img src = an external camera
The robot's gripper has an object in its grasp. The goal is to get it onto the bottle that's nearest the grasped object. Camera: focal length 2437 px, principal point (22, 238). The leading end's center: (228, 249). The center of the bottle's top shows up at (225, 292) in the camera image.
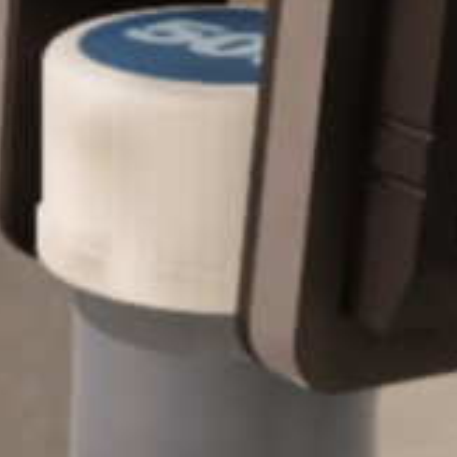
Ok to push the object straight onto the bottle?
No. Tilt the object's back end 5 degrees toward the viewer, pivoting on its leading end. Then push it straight on.
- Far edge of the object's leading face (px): (229, 192)
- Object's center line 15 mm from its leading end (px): (233, 69)
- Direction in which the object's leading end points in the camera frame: [0.00, 0.95, 0.32]
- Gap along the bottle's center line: 4 mm
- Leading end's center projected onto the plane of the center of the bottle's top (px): (228, 291)
